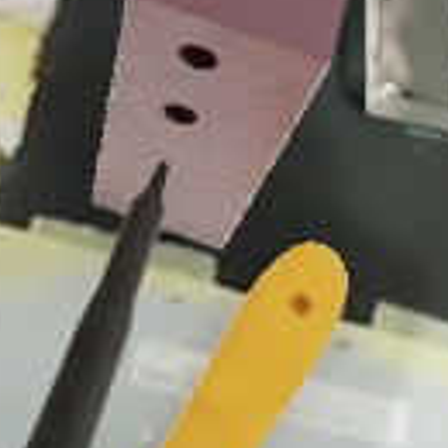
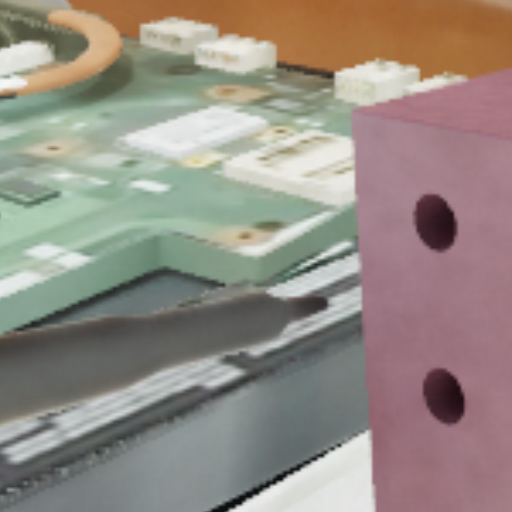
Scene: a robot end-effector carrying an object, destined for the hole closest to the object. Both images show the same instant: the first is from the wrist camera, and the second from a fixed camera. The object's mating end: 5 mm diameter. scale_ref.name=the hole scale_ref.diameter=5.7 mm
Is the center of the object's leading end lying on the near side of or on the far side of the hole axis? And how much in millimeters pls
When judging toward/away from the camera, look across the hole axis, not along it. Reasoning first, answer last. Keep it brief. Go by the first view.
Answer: The first view: leading end at (163, 164), hole at (198, 57)
The second view: leading end at (322, 303), hole at (435, 222)
Let g be the gap along the axis, d the offset away from the first view's camera, and s the offset to the right in the first view
s ≈ 0.4 mm
In the first view it looks 15.1 mm out along the axis: 0.85 g + 0.52 d = 15.1
In the second view it looks 3.9 mm across the axis (down is positive): 0.93 d + 0.38 s = 3.9
Solving: g = 15.3 mm, d = 4.0 mm
Answer: far side, 4.0 mm

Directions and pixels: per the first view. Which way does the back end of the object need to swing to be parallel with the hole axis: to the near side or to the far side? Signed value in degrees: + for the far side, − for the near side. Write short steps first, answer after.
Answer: If it were straight, the object would be seen about 65° from end-on
It's seen about 61° from end-on
Its back end leans 65 - 61 = 4° to the near side, so its leading end points to the far side
Answer: 4
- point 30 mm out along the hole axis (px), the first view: (129, 250)
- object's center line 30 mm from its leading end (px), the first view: (90, 365)
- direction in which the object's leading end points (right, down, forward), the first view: [0.36, -0.87, 0.34]
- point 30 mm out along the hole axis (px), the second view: (190, 300)
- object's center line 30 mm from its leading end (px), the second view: (50, 369)
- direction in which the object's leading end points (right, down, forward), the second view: [0.73, -0.11, 0.67]
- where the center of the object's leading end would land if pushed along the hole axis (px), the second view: (439, 263)
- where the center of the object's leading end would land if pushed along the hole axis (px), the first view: (196, 72)

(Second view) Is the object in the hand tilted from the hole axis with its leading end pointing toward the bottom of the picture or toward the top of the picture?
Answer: down

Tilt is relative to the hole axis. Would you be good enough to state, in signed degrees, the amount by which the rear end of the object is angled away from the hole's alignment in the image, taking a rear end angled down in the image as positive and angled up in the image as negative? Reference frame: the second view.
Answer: -4°

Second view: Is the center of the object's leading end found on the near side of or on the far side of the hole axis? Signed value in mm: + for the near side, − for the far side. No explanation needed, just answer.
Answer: -1.2

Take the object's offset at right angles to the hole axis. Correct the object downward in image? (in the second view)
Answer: No

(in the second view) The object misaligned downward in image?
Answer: Yes
